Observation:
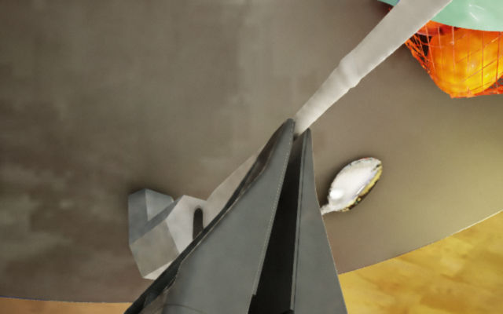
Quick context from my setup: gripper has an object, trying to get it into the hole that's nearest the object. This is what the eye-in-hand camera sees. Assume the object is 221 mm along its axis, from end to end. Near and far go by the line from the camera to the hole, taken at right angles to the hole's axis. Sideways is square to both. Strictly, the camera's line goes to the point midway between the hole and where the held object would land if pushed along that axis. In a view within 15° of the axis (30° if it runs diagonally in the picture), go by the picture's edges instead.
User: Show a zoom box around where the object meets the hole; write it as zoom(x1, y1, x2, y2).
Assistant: zoom(170, 160, 270, 260)
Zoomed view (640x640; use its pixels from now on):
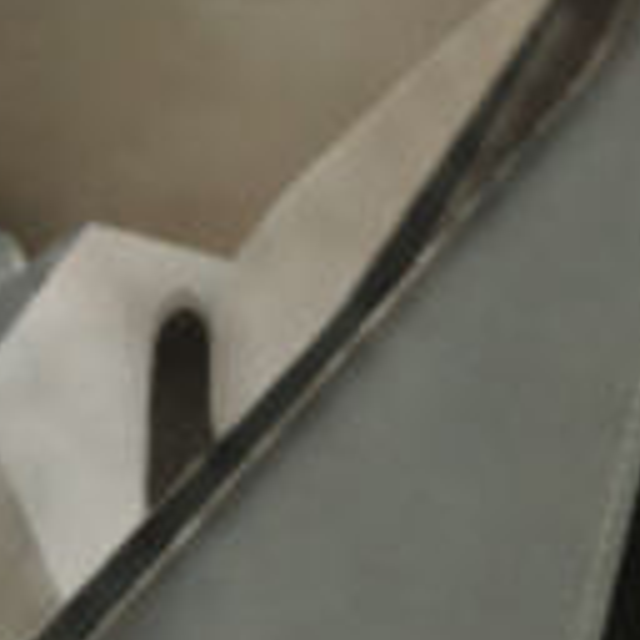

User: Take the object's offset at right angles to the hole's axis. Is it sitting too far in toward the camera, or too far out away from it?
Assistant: Too far out away from it

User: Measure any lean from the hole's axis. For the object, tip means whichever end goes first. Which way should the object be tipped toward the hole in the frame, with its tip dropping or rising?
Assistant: rising

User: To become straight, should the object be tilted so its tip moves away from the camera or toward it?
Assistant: It should be tilted so its tip moves toward the camera.

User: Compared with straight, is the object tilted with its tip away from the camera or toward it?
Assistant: It's tilted with its tip away from the camera.

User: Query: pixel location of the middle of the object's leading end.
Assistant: [222, 391]

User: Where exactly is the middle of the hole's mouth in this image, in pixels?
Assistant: [182, 433]

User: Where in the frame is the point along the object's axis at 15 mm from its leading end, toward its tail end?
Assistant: [303, 306]

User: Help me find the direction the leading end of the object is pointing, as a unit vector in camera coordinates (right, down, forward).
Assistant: [-0.49, 0.54, 0.69]

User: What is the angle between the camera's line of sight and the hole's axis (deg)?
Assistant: 36

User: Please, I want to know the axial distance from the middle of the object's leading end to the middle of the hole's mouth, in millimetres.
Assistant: 1.7

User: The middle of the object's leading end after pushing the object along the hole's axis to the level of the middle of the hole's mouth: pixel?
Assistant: [211, 398]

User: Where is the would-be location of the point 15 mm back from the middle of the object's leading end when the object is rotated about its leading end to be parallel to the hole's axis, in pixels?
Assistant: [323, 326]
